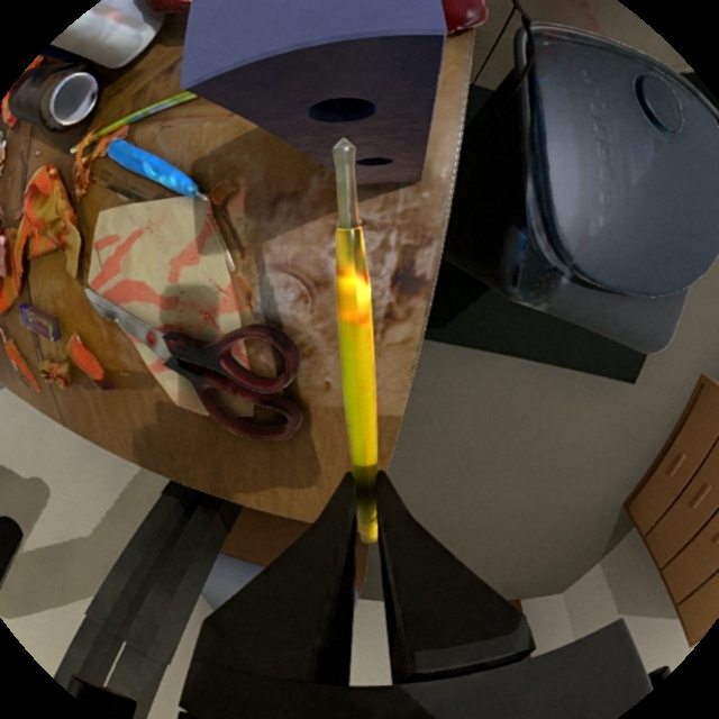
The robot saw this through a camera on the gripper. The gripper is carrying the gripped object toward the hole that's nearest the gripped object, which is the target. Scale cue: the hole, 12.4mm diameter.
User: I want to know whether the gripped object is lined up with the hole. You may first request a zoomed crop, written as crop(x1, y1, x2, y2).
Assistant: crop(270, 50, 460, 240)
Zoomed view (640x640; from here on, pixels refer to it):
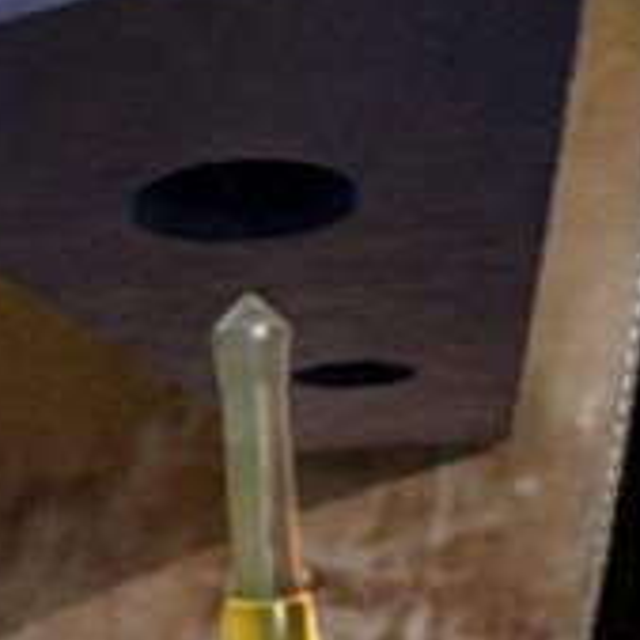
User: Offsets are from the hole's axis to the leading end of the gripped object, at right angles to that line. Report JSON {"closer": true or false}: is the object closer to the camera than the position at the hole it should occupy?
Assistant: {"closer": false}
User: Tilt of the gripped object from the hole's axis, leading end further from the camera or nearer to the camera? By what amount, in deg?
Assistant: 9.2° nearer
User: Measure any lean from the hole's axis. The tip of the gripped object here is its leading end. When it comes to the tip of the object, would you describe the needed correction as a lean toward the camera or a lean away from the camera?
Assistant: Away
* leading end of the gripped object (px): (248, 292)
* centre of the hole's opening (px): (244, 204)
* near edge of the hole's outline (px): (242, 159)
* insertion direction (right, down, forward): [-0.05, -0.91, -0.41]
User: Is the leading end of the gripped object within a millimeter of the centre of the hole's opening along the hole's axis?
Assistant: no
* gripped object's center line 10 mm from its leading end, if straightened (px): (257, 456)
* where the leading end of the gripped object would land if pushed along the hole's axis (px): (244, 221)
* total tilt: 9.2°
